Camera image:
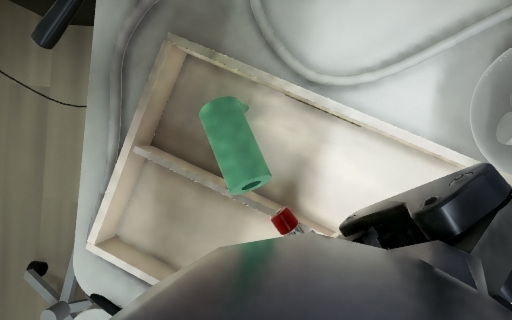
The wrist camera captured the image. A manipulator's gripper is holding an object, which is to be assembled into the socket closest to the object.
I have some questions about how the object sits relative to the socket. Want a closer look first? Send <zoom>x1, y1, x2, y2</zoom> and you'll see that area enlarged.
<zoom>180, 120, 330, 270</zoom>
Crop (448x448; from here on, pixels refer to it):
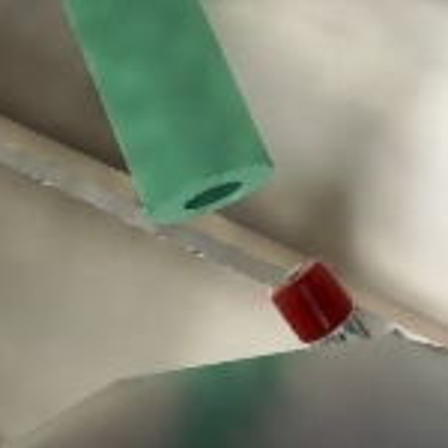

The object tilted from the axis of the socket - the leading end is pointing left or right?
Left

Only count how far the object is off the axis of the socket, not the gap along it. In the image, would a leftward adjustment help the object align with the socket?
Yes

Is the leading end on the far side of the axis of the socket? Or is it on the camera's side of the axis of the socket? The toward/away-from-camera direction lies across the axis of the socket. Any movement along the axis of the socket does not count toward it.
Camera's side

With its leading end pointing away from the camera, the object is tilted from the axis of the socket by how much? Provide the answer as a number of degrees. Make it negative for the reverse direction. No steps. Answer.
-16

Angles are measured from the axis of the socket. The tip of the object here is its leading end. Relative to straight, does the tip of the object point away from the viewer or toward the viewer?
toward

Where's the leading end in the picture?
(290, 272)

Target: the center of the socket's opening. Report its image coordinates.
(212, 195)

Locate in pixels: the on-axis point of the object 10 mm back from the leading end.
(324, 317)

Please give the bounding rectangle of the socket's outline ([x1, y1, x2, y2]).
[183, 181, 242, 209]

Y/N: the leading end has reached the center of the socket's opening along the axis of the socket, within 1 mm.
No

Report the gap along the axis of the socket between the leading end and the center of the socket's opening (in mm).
23

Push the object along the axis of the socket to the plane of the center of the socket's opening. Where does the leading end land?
(241, 160)
